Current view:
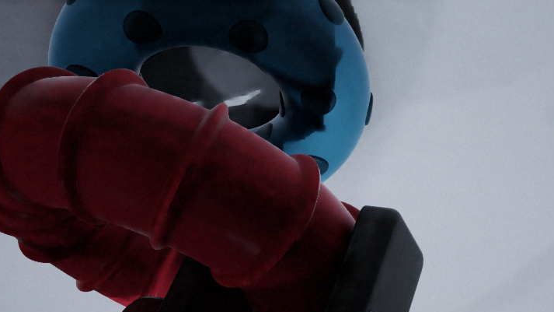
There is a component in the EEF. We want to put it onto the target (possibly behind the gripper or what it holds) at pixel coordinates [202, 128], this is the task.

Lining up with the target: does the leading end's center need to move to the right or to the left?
left

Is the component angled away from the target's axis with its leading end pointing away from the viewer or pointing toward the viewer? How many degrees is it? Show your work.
If it were straight, the component would be seen about 51° from end-on
It's seen about 68° from end-on
Its rear end leans 68 - 51 = 17° away from the viewer, so its leading end points toward the viewer
Answer: toward, 17°

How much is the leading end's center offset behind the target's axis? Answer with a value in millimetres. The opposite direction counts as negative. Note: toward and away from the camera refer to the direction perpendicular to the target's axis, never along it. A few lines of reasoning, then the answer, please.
Leading end at (199, 181), target at (202, 128)
Gap along the axis ≈ 35.3 mm
Pushed straight on, it lands at (222, 82)
Its miss has a component of 49.7 px toward the viewer
Scale that way ≈ 2.54 px/mm
Offset = 49.7 / 2.54 = 19.6 mm
Answer: -19.6
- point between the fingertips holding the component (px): (319, 216)
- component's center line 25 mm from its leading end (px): (151, 276)
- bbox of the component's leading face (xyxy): [37, 62, 365, 267]
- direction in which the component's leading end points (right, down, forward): [0.36, -0.82, 0.45]
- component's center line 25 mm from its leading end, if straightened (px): (179, 272)
